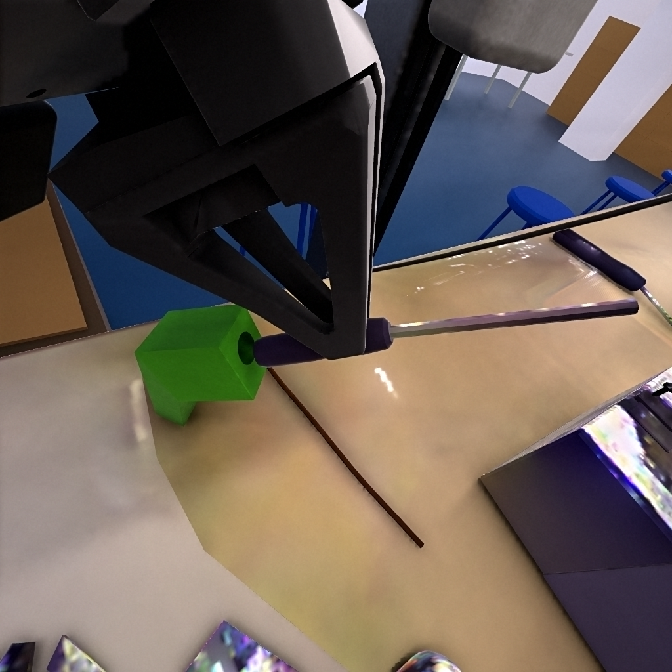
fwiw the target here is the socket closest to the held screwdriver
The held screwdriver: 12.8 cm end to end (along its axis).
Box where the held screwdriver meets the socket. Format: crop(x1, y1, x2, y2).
crop(220, 300, 330, 410)
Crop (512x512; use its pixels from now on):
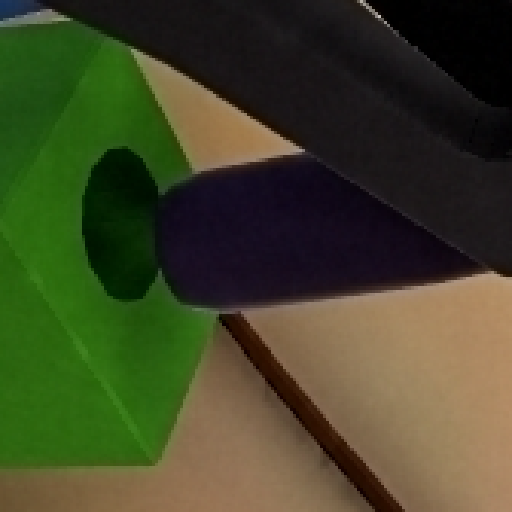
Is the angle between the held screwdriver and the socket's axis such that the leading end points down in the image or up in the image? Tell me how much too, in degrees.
Down, 4 degrees
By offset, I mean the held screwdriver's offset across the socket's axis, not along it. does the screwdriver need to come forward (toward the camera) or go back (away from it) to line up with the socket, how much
back, 2.1 mm
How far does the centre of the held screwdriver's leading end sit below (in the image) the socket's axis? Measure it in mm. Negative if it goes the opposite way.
+2.2
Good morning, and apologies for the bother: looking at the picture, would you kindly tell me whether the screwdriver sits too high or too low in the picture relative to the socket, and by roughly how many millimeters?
Too low, by 2.2 mm
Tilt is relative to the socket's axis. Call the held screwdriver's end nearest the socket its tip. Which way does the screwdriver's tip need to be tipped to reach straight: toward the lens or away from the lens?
Toward the lens, by 3°.
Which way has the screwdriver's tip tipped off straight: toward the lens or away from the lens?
Away from the lens, by 3°.
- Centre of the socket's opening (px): (125, 224)
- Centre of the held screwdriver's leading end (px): (180, 246)
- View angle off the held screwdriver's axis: 58 degrees
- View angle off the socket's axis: 59 degrees
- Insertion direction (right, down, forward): [-0.96, 0.07, 0.27]
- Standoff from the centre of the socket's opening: 6.7 mm
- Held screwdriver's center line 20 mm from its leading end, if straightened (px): (387, 234)
